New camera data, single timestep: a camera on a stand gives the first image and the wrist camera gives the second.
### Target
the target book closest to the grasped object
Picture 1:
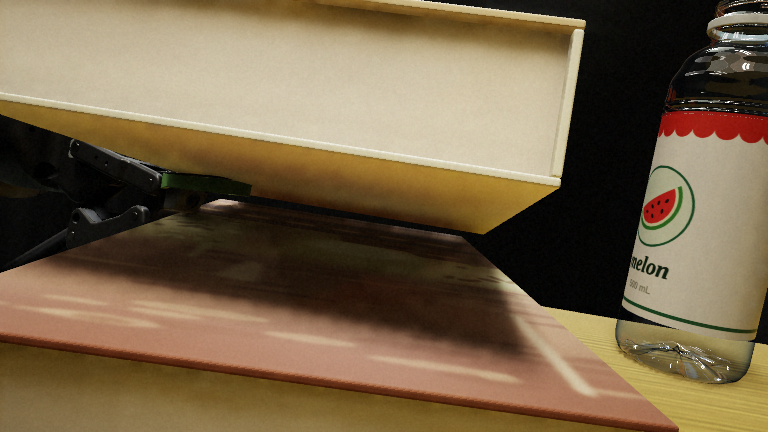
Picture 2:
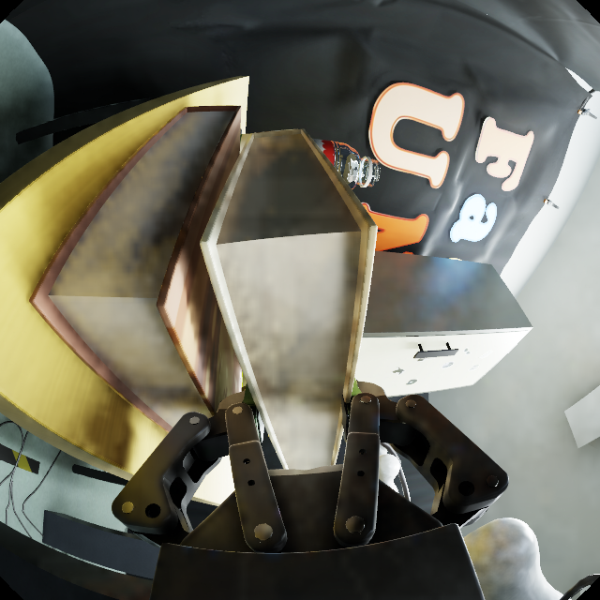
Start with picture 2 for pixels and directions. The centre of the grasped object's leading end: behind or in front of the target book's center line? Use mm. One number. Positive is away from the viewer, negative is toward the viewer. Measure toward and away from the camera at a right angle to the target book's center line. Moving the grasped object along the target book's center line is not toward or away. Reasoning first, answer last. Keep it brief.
Picture 2: leading end at [267, 327], target book at [232, 323]
Picture 1: leading end at [322, 192], target book at [331, 253]
Let g be the gap along the axis, d the offset away from picture 2's camera, and s the offset downward in picture 2
s ≈ 2.3 mm
In picture 2 it looks 24.8 mm out along the axis: 1.0 g + 0.09 d = 24.8
In picture 1 it looks -8.2 mm across the axis (right is positive): 0.52 d - 0.86 s = -8.2
Solving: g = 25.9 mm, d = -12.0 mm
Final answer: -12.0

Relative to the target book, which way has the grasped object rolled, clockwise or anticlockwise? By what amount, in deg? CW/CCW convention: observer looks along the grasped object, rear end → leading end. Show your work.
Across its leading end, its midline runs from [267, 262] to [269, 439]
Matched to the target book, that would run from [265, 249] to [273, 445]
So it's rolled about 10° clockwise
Final answer: 10° clockwise

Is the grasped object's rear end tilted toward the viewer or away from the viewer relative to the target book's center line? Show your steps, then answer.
If it were straight, the grasped object would be seen about 92° from end-on
It's seen about 85° from end-on
Its rear end leans 92 - 85 = 7° toward the viewer, so its leading end points away from the viewer
Final answer: toward
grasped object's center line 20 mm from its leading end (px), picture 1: [330, 150]
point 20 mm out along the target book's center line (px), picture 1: [337, 210]
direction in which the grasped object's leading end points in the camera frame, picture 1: [-0.17, 0.98, -0.06]
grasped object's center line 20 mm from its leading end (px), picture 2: [294, 325]
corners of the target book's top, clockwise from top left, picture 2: [241, 104], [243, 326], [241, 458], [164, 306]
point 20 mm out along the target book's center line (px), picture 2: [258, 324]
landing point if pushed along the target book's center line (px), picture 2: [231, 326]
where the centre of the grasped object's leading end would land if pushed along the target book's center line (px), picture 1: [314, 247]

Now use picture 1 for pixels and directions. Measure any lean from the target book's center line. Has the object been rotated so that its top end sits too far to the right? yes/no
yes

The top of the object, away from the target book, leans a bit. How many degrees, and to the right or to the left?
2° to the right
